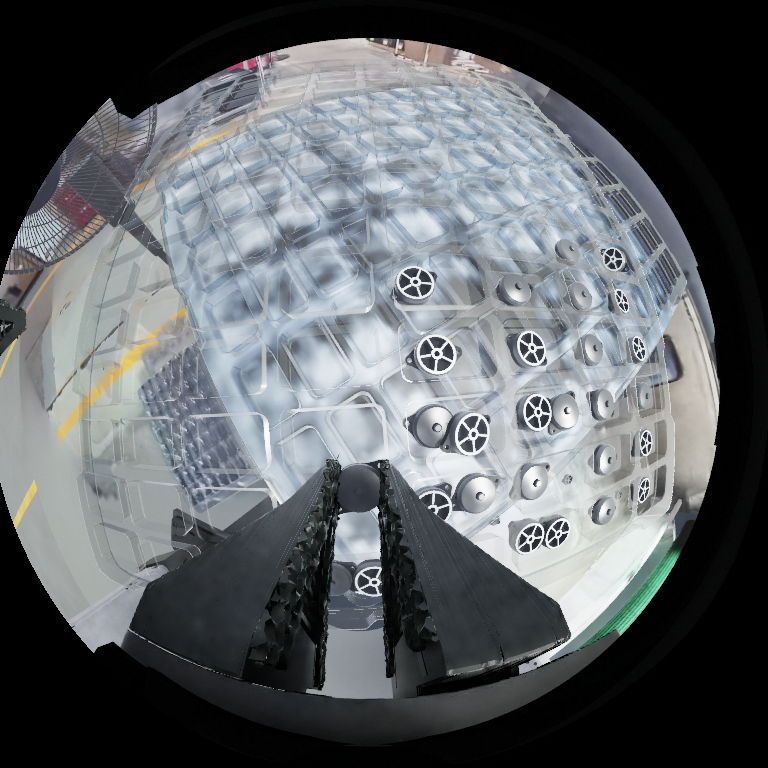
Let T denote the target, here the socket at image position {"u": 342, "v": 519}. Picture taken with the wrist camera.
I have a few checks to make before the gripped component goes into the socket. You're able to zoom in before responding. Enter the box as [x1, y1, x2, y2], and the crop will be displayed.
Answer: [230, 360, 500, 630]
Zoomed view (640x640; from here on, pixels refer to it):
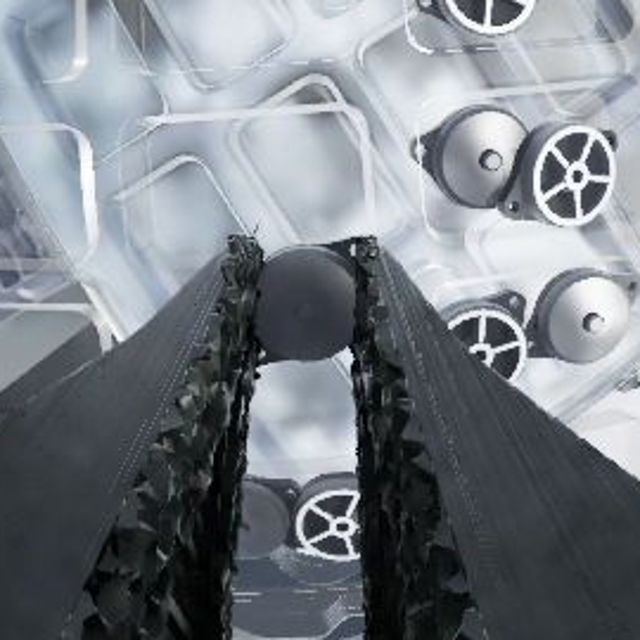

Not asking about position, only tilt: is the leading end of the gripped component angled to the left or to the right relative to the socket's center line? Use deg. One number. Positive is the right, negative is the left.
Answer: 0

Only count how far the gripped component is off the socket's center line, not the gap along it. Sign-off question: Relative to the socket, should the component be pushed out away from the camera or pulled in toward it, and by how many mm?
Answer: Out away from the camera, 16.1 mm

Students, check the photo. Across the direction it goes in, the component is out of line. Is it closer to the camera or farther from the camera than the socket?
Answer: Closer
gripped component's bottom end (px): (307, 299)
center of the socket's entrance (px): (267, 378)
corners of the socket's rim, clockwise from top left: (137, 310), (384, 295), (396, 435), (159, 448)
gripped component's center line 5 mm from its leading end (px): (306, 306)
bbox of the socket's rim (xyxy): [137, 295, 396, 448]
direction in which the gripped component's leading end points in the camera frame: [-0.08, 0.16, 0.98]
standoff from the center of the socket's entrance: 3.2 mm
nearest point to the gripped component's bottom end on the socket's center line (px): (266, 385)
